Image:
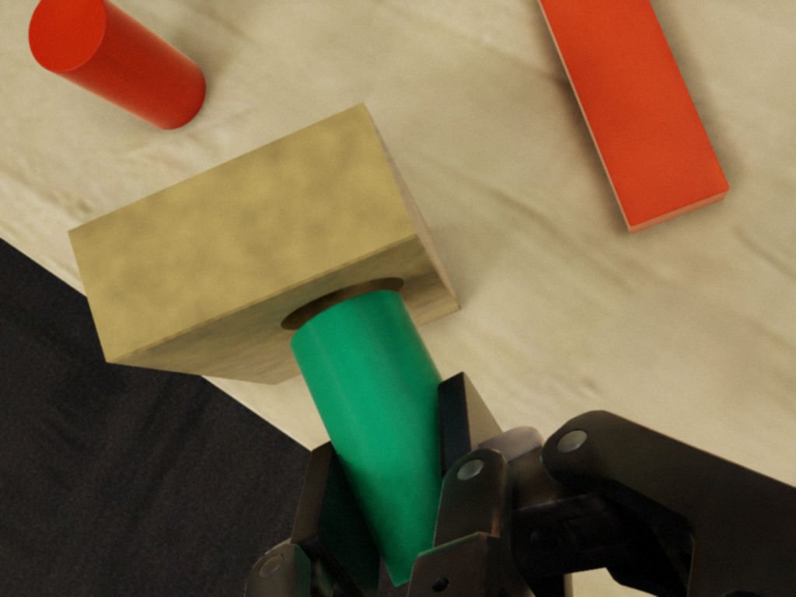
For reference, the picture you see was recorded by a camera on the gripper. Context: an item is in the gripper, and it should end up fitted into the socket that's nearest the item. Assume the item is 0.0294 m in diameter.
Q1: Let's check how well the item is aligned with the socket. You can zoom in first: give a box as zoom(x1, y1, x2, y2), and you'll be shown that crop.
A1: zoom(150, 190, 510, 550)
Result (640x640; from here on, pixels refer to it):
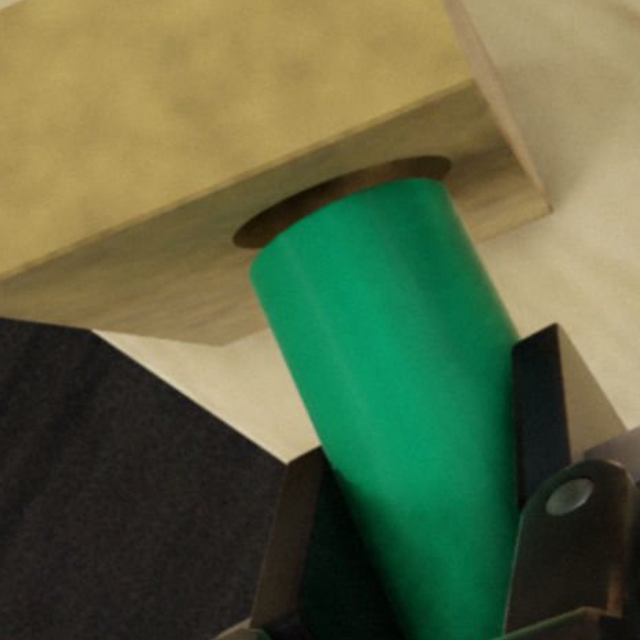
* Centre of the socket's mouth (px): [343, 203]
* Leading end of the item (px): [348, 233]
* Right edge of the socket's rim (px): [452, 164]
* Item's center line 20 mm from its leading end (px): [409, 364]
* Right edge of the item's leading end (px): [446, 189]
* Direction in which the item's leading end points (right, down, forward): [-0.42, -0.85, 0.32]
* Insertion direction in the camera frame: [-0.35, -0.91, 0.20]
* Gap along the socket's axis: 4.1 mm
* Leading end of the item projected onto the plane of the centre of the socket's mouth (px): [338, 206]

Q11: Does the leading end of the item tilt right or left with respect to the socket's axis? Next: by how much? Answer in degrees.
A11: 5° left

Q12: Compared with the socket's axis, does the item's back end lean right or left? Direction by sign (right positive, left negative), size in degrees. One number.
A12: 5

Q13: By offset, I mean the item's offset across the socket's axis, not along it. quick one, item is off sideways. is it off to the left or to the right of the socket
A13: to the left

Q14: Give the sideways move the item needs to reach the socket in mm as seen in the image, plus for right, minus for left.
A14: +0.7 mm

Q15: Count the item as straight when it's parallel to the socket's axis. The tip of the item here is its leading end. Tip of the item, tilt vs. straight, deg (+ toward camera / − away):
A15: -7°

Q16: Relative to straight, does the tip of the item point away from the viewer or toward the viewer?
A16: away

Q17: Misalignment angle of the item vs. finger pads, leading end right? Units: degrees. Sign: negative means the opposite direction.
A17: -1
